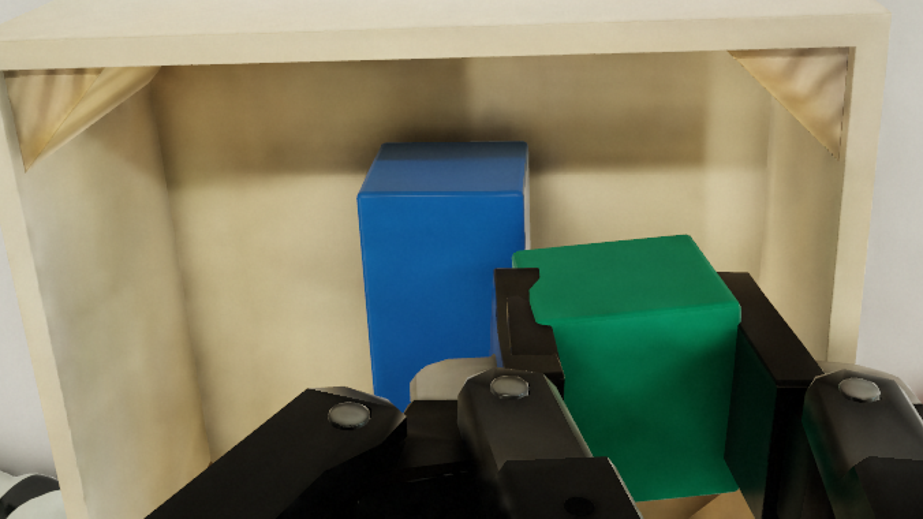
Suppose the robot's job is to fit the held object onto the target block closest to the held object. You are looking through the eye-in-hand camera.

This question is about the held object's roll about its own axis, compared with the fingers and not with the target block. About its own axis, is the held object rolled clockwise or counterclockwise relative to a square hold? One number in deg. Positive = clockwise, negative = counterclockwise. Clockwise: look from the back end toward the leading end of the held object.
-6.1

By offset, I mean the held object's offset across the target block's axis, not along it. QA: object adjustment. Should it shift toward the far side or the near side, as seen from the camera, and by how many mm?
Far side, 14.9 mm

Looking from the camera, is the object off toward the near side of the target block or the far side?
Near side

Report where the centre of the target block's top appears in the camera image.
[446, 346]

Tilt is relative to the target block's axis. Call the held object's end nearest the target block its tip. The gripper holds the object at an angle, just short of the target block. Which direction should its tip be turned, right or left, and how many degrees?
Right, 8.8 degrees

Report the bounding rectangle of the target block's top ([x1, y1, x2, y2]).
[353, 192, 532, 485]

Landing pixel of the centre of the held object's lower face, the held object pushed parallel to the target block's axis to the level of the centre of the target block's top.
[604, 292]

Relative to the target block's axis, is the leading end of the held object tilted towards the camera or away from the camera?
away

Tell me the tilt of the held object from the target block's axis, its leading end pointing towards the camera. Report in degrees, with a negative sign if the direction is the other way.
-4.3

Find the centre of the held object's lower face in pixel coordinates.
[605, 327]

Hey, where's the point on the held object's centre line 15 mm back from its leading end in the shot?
[622, 368]

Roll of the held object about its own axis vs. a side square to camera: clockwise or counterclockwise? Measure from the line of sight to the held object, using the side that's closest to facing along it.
clockwise

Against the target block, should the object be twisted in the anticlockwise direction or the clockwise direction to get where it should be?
clockwise

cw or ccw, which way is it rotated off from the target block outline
ccw
